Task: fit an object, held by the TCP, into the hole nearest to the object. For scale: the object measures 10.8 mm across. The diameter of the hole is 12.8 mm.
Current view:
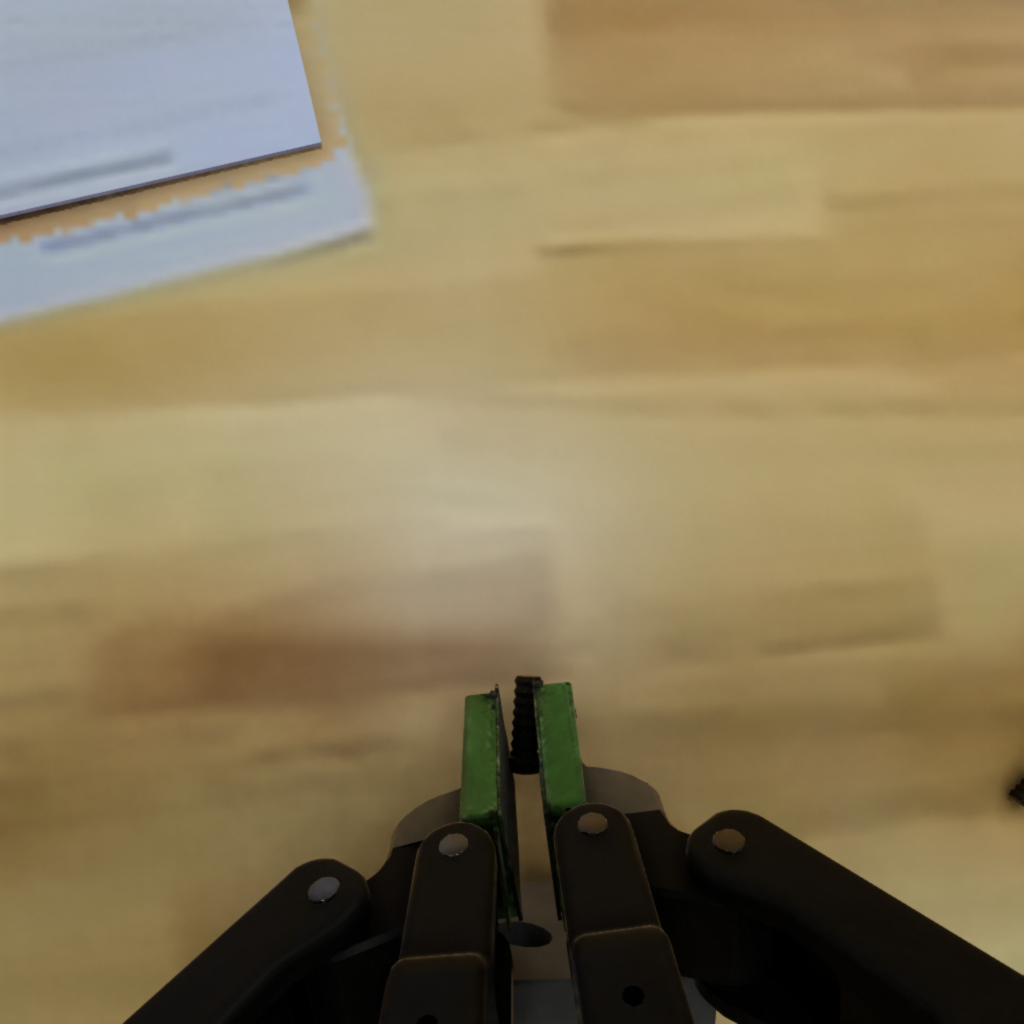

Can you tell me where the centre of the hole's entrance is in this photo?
(522, 933)
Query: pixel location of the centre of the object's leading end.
(523, 772)
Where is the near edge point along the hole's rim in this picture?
(521, 946)
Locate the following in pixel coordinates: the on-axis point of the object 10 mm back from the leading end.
(526, 722)
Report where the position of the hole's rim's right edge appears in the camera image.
(552, 938)
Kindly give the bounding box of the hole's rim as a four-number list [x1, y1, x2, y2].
[492, 921, 552, 947]
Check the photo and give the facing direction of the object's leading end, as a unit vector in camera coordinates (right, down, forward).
[-0.06, 0.99, -0.14]
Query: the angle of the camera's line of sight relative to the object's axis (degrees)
79
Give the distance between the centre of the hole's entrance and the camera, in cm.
18.1 cm
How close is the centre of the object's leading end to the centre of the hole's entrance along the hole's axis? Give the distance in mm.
33.6 mm
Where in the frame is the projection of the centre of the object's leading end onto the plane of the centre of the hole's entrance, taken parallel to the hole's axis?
(504, 947)
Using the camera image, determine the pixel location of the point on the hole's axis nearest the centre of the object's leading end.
(539, 767)
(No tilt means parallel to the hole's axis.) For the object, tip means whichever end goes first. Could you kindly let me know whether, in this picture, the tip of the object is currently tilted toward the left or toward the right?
The tip is tilted toward the right.
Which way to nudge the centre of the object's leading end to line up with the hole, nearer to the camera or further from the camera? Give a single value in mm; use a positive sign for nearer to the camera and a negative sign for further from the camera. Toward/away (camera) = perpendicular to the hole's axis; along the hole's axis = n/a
-7.9
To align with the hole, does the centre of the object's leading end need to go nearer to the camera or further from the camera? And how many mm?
7.9 mm further
